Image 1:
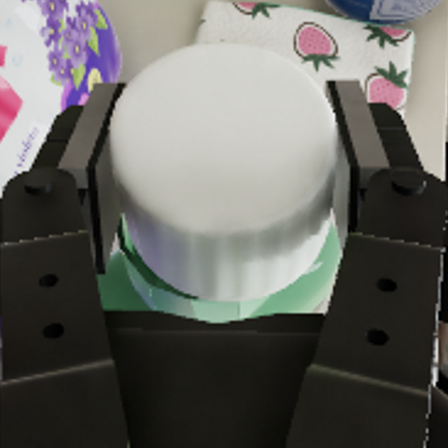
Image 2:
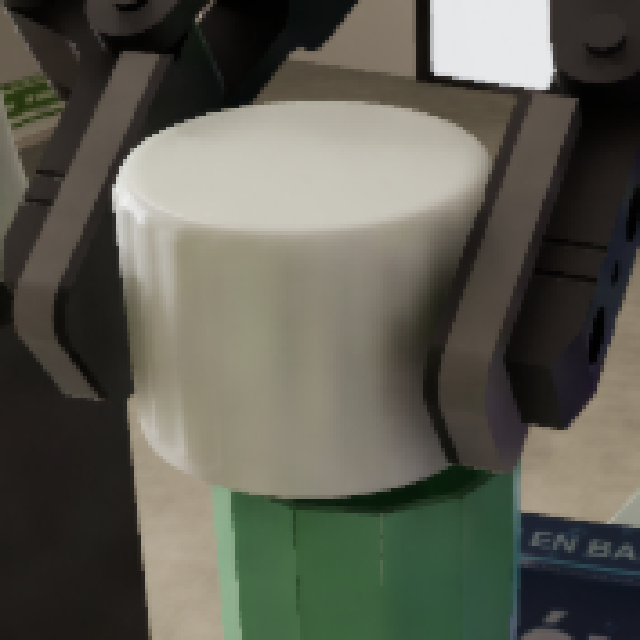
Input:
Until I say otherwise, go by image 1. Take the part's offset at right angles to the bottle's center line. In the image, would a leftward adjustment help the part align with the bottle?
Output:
Yes
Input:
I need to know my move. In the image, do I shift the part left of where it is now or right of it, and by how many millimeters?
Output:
Left of it, 6.1 mm
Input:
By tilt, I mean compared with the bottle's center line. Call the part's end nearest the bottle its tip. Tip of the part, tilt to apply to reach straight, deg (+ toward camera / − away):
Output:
-4°
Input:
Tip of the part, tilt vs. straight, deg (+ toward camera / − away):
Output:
4°
